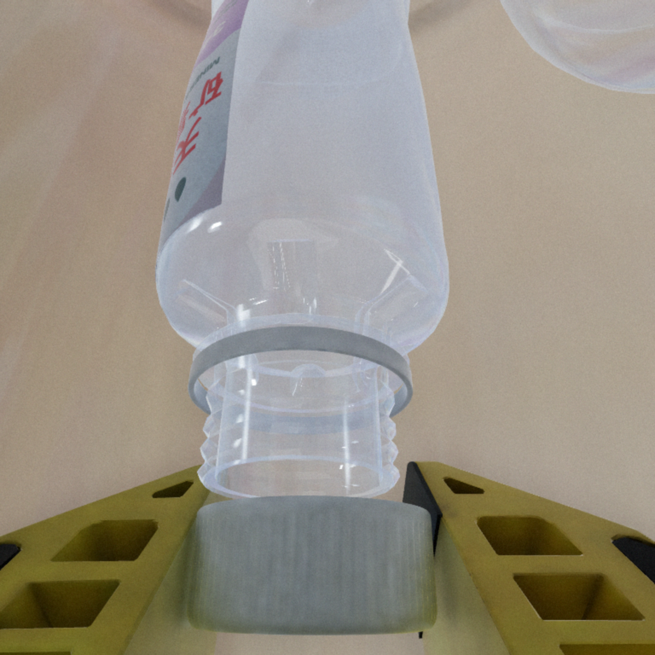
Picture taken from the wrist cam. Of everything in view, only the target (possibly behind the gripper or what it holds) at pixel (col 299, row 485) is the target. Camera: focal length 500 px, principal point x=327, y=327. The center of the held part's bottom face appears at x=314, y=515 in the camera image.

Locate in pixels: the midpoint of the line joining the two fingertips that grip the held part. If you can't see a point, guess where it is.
x=314, y=481

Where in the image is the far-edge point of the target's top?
x=300, y=505

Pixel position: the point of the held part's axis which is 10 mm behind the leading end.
x=313, y=589

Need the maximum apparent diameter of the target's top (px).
203 px

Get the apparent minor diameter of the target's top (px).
48 px

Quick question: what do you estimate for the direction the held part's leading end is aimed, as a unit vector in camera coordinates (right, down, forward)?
[0.01, -0.88, 0.47]

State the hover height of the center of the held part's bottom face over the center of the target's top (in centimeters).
0.29 cm

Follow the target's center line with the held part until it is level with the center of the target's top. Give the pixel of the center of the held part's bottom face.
x=314, y=495

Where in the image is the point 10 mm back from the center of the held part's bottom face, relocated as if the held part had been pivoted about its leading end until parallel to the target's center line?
x=313, y=589

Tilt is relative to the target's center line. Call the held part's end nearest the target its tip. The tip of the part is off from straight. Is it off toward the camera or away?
toward

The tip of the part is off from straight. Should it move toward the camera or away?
away

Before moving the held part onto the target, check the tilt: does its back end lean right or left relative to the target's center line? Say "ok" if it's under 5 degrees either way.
ok

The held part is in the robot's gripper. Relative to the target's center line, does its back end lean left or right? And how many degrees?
0 degrees

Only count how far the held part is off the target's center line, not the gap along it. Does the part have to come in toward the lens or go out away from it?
in

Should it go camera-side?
Yes.

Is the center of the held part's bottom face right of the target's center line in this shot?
Yes

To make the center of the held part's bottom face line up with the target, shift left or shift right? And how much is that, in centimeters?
Left, 0.23 cm
